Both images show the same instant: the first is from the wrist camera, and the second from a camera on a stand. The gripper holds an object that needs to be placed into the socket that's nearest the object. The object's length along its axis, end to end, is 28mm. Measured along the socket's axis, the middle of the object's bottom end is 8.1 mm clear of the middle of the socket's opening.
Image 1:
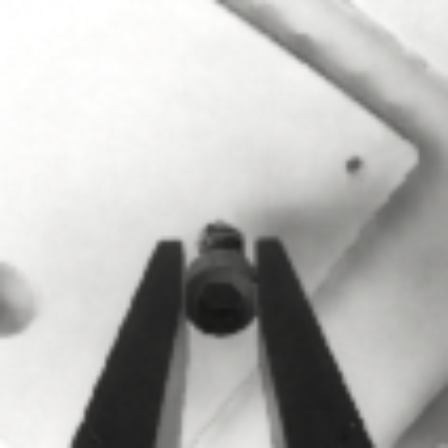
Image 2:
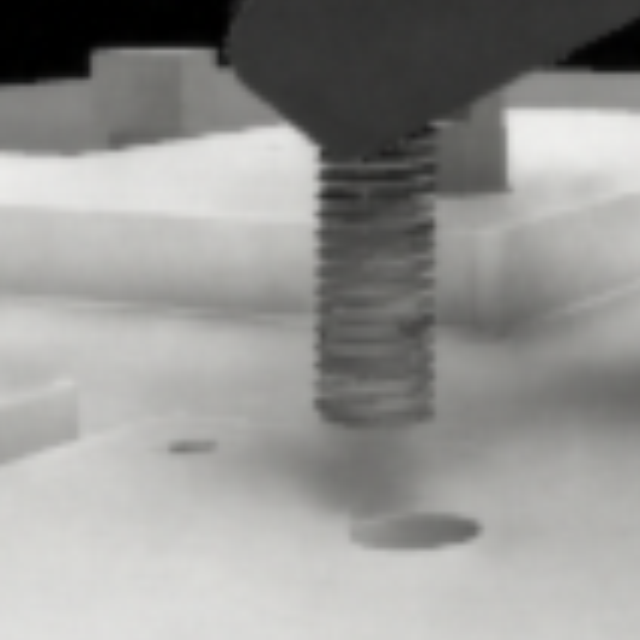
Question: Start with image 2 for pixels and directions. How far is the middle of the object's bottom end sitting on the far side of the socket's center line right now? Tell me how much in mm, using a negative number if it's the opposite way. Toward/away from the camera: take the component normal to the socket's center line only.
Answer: 0.6

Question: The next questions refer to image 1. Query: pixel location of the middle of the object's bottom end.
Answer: (223, 242)

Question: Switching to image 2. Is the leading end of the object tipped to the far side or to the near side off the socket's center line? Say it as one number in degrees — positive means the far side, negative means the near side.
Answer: 1

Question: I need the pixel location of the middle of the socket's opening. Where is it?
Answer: (414, 529)

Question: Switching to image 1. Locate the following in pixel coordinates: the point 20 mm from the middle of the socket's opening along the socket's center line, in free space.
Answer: (220, 276)

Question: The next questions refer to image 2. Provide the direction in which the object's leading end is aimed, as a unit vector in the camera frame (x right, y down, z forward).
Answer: [-0.03, 0.99, 0.12]

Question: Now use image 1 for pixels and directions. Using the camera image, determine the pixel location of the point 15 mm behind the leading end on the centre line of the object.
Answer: (222, 271)

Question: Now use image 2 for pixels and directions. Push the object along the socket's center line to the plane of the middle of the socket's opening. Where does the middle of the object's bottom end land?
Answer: (376, 529)

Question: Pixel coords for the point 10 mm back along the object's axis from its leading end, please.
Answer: (375, 268)

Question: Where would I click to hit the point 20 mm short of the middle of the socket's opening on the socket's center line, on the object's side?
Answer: (407, 239)

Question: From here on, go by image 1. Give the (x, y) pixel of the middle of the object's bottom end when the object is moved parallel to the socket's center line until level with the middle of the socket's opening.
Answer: (222, 230)

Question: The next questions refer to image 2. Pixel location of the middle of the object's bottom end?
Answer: (373, 413)

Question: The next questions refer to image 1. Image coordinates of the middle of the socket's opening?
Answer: (219, 242)

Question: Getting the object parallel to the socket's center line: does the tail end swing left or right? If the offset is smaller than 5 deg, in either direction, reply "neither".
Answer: neither

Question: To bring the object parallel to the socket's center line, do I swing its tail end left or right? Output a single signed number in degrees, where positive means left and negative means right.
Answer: -2
